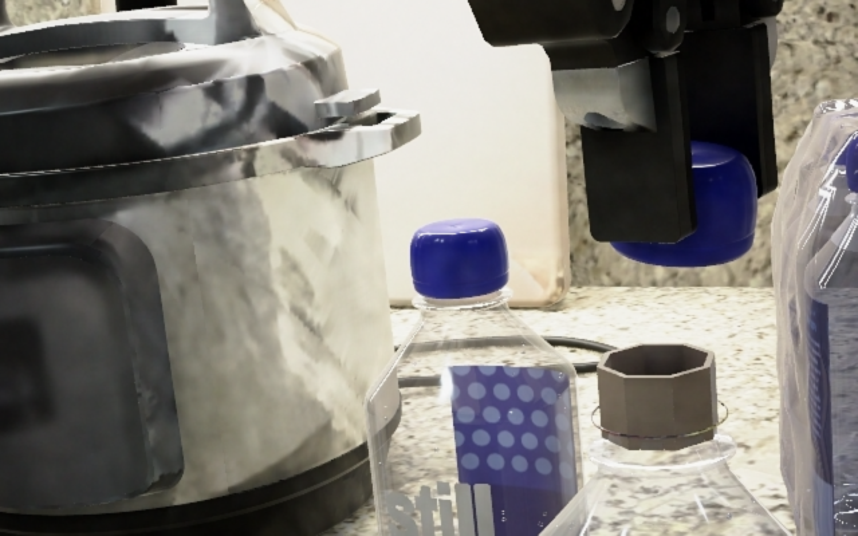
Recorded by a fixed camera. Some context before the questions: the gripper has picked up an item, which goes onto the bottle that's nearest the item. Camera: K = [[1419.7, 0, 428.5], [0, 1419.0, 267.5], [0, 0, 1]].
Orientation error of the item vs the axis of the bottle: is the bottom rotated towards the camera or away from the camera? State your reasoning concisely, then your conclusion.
Bottom at (680, 245)
10 mm back along its center line: (681, 201)
If it were straight, that would be at (677, 200)
The difference has a component of 0.8 px towards the camera
At about 0.93 px/mm, that's 0.8 / 0.93 = 0.9 mm
Its tail end leans asin(0.9 / 10) = 5° that way, so its bottom points away from the camera
=> Away
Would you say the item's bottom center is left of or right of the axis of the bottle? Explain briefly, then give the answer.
Bottom at (680, 245), bottle at (655, 359)
Gap along the axis ≈ 25.1 mm
Pushed straight on, it lands at (686, 355)
Its miss has a component of 30.7 px right
Scale that way ≈ 4.57 px/mm
Offset = 30.7 / 4.57 = 6.7 mm
=> Right
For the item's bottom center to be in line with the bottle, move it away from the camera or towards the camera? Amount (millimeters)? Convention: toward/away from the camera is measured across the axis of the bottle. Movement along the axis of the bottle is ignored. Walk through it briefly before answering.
Bottom at (680, 245), bottle at (655, 359)
Gap along the axis ≈ 25.1 mm
Pushed straight on, it lands at (686, 355)
Its miss has a component of 2.9 px away from the camera
Scale that way ≈ 1.38 px/mm
Offset = 2.9 / 1.38 = 2.1 mm
=> Towards, 2.1 mm
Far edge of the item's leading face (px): (678, 223)
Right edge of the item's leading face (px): (752, 246)
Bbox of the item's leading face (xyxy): [608, 223, 752, 268]
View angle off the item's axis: 72°
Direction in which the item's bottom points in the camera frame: [0.03, 0.94, 0.33]
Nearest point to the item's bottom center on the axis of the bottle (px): (648, 249)
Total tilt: 7°
